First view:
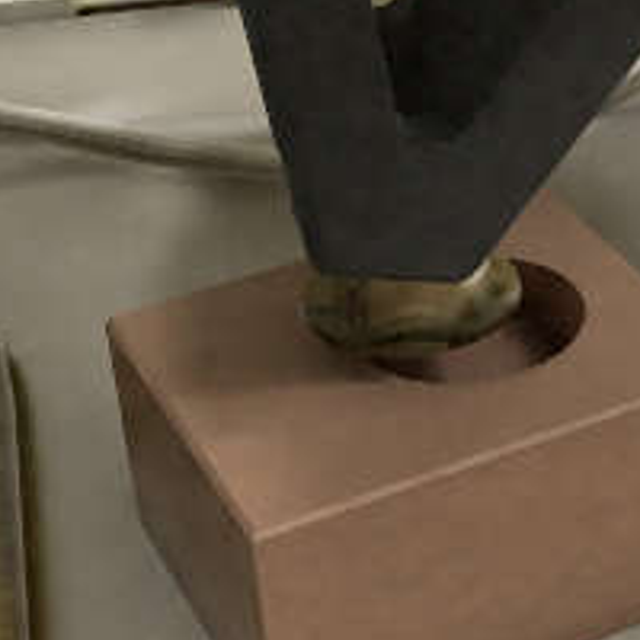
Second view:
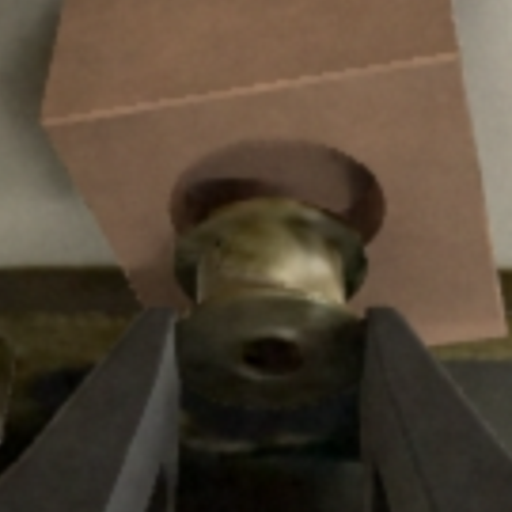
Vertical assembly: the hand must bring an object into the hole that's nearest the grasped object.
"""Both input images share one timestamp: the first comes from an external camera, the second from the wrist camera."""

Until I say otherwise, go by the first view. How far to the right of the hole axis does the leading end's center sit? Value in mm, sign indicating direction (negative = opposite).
-5.0

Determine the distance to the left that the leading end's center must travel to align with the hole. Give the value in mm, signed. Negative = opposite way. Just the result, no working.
-5.0

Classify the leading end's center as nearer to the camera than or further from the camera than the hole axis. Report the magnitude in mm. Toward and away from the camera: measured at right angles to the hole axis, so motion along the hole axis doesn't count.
0.0 mm
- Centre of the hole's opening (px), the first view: [466, 317]
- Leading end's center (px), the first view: [411, 298]
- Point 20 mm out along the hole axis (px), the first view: [449, 128]
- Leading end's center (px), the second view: [270, 261]
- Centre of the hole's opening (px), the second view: [277, 211]
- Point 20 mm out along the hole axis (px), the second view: [276, 383]
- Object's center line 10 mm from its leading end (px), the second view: [270, 342]
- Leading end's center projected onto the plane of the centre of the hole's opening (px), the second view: [270, 240]
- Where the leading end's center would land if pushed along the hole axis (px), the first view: [413, 323]
